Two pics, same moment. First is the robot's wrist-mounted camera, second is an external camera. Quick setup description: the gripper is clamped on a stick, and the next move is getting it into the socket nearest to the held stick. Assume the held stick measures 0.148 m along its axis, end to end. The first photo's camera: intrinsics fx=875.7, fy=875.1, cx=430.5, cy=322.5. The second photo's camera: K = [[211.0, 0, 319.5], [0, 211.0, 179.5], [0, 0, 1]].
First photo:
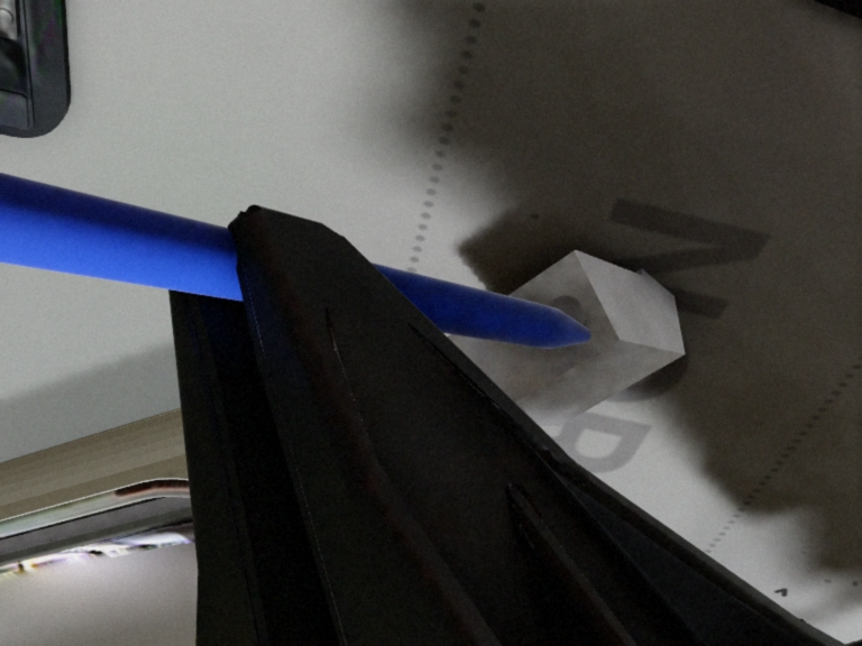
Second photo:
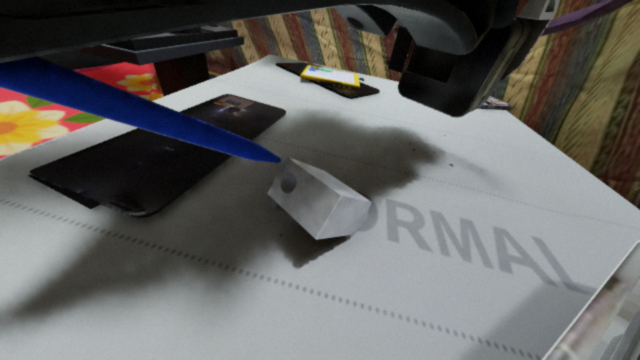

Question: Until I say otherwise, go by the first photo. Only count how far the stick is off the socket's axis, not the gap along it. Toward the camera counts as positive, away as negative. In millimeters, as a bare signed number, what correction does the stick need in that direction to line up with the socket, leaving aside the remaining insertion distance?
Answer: -7.6
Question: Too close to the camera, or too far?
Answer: Too close.
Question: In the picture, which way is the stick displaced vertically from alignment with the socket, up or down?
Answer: Down
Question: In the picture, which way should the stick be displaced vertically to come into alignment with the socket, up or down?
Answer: Up
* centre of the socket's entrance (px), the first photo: [563, 319]
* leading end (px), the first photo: [587, 335]
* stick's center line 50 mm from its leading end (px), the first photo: [392, 297]
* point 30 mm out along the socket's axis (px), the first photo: [465, 296]
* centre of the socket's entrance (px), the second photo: [288, 182]
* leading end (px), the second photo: [280, 160]
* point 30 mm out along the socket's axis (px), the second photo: [216, 166]
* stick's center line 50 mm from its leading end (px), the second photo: [90, 95]
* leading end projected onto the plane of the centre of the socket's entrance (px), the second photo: [288, 163]
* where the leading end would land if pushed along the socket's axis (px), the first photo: [601, 338]
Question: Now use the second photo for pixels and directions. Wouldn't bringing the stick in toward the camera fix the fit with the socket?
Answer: Yes
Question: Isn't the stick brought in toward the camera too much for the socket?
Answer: No
